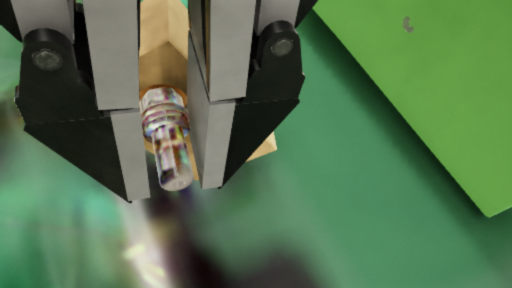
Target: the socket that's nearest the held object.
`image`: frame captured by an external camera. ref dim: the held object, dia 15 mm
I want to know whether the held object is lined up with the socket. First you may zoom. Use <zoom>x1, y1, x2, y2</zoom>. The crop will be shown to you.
<zoom>50, 40, 240, 230</zoom>
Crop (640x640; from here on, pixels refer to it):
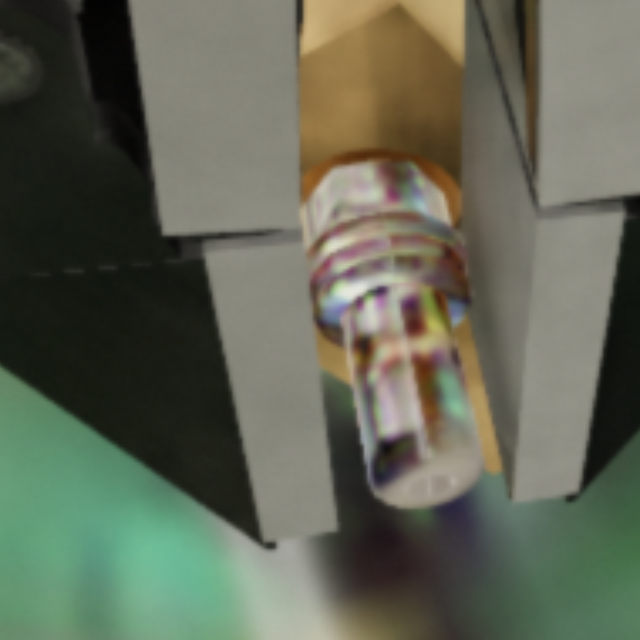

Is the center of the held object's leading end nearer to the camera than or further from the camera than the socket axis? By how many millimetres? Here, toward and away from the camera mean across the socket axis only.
5.1 mm nearer

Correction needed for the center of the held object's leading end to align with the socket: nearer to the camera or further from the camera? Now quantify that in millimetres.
5.1 mm further

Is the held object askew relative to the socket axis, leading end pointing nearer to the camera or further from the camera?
Nearer

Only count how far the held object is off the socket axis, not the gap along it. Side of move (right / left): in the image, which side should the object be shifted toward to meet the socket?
Right

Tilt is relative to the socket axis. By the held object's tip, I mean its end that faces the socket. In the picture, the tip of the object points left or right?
left

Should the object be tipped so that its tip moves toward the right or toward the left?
Its tip should move toward the right.
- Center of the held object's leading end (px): [371, 197]
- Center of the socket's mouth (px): [379, 204]
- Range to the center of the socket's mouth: 13.5 cm
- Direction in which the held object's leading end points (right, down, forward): [-0.28, -0.84, 0.47]
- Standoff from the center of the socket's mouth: 3.5 mm
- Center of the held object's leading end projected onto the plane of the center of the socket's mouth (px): [371, 169]
